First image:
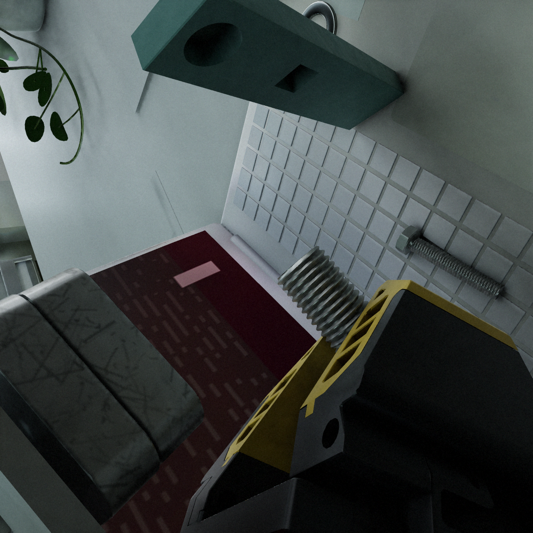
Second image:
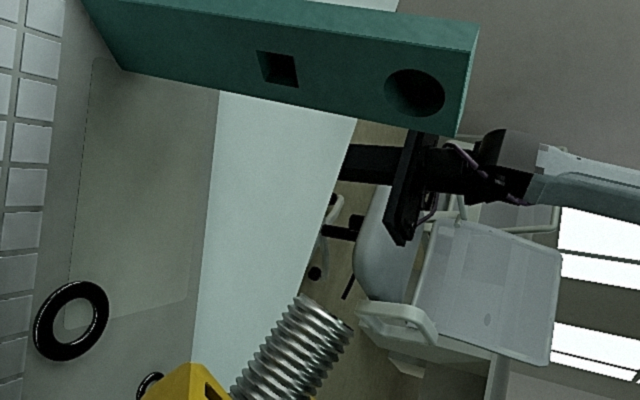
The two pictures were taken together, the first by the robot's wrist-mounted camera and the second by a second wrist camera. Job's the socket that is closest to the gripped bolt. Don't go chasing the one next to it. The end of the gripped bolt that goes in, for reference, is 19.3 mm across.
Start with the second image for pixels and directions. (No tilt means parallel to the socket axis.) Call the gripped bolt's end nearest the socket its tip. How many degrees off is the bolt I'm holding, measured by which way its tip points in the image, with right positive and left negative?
13°
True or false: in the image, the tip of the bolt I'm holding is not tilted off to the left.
True
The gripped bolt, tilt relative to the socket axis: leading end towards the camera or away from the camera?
towards
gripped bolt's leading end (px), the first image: [296, 262]
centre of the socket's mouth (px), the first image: [213, 45]
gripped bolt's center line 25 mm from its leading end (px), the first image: [344, 319]
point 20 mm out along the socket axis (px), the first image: [231, 93]
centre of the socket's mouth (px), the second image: [413, 94]
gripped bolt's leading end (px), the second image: [328, 311]
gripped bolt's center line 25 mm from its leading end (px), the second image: [273, 392]
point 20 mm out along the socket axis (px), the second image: [397, 134]
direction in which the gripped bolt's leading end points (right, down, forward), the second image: [0.58, -0.79, 0.20]
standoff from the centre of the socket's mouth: 0.0854 m
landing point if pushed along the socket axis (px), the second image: [413, 95]
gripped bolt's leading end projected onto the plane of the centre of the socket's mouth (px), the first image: [214, 44]
